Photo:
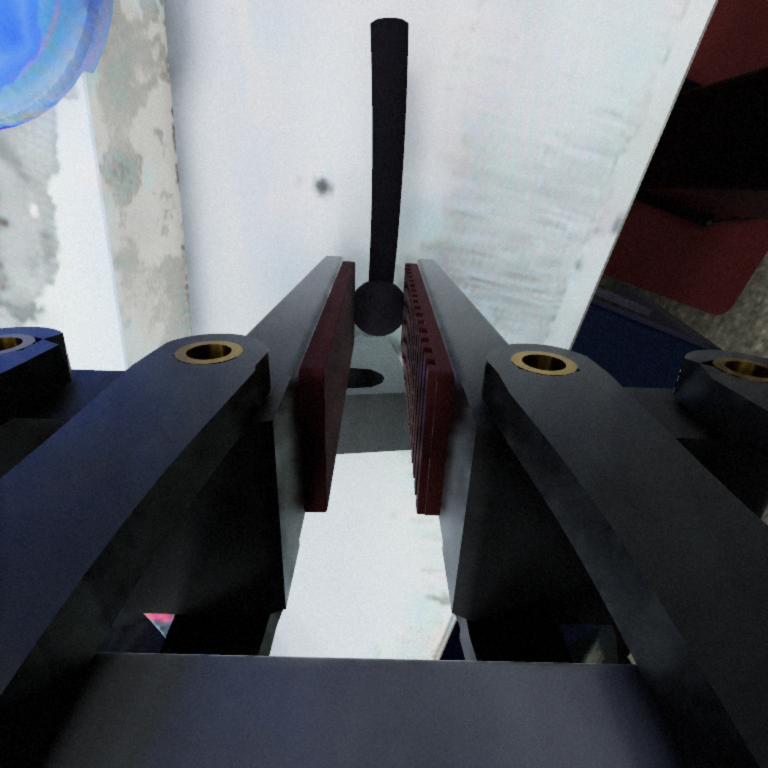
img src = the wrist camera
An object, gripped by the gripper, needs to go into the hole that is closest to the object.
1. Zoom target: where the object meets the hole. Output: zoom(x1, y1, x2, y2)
zoom(190, 70, 640, 520)
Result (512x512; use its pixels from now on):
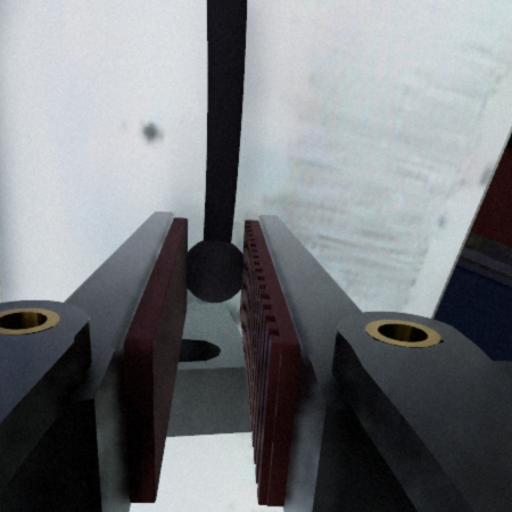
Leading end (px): [213, 302]
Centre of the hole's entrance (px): [182, 349]
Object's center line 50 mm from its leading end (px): [220, 54]
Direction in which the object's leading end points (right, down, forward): [-0.03, 0.93, 0.35]
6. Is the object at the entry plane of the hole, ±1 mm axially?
No
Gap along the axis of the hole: 14 mm
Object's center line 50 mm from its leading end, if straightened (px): [219, 52]
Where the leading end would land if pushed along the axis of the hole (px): [212, 359]
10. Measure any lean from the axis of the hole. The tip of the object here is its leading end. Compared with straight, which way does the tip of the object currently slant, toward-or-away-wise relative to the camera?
Toward the camera
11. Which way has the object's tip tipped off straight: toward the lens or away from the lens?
Toward the lens, by 2°.
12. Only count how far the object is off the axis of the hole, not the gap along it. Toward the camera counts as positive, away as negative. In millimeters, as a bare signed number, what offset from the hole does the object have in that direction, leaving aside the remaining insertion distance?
6
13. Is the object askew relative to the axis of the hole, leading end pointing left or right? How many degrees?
0°
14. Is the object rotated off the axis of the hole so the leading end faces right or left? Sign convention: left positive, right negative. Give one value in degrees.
0
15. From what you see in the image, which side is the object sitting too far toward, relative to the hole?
The right
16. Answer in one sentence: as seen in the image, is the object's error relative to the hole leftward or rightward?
Its error is rightward.
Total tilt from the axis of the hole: 2°
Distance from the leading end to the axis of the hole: 10 mm
